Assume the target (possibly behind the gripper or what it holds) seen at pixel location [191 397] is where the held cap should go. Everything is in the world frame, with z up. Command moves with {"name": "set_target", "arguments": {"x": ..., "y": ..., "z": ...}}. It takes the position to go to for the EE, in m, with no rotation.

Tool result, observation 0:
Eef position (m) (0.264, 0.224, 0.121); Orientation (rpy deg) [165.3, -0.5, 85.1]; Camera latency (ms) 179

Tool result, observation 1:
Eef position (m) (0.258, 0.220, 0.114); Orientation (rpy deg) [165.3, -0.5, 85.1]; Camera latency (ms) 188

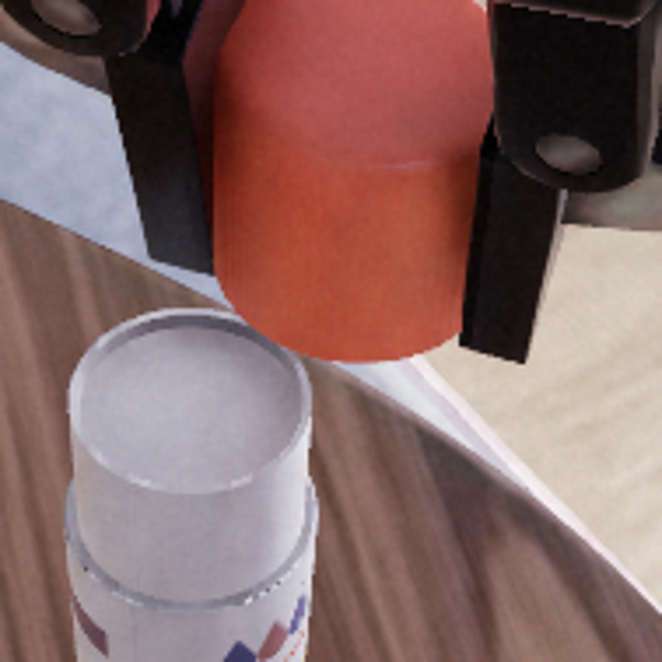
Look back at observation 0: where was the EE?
(0.264, 0.224, 0.121)
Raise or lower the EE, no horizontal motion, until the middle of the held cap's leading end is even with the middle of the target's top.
{"name": "set_target", "arguments": {"x": 0.258, "y": 0.220, "z": 0.097}}
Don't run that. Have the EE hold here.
{"name": "set_target", "arguments": {"x": 0.258, "y": 0.220, "z": 0.114}}
